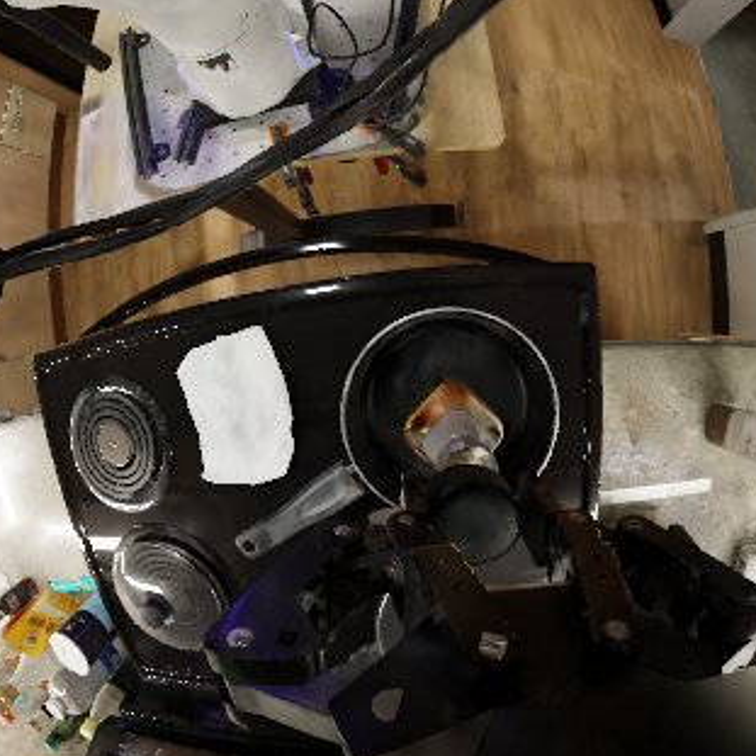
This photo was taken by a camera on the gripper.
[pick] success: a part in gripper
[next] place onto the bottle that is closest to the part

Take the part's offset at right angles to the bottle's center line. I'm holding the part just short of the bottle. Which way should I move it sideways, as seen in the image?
Right.
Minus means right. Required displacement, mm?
-5.3 mm
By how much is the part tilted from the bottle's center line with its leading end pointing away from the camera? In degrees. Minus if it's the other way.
-5
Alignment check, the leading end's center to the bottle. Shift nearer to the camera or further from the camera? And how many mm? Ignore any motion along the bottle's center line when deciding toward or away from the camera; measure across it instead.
further, 11.8 mm
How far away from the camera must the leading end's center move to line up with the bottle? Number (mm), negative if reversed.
11.8
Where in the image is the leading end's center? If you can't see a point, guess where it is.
[467, 504]
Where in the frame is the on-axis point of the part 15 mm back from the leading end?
[472, 523]
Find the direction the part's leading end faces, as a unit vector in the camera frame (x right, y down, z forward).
[-0.01, -0.37, 0.93]
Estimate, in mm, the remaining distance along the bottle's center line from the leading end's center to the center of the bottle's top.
Can't tell exactly from this far: about 64 to 90 mm. A closer look would settle it.
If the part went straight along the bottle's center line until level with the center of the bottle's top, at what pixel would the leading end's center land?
[454, 456]
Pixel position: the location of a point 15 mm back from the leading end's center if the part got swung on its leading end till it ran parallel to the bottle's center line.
[471, 520]
